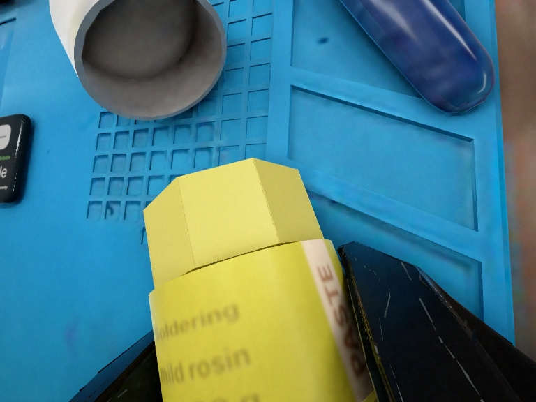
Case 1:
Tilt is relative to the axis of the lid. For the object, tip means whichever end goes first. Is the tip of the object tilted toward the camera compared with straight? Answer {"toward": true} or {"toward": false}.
{"toward": false}
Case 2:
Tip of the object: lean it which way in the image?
Left
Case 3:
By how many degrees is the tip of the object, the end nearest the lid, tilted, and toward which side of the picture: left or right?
15° to the right
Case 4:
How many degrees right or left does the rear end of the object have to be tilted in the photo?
15° right.
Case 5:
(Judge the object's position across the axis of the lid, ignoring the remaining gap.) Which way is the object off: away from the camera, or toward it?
away
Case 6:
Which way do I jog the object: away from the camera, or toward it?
toward
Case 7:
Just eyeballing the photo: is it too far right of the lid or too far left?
It's too far left.
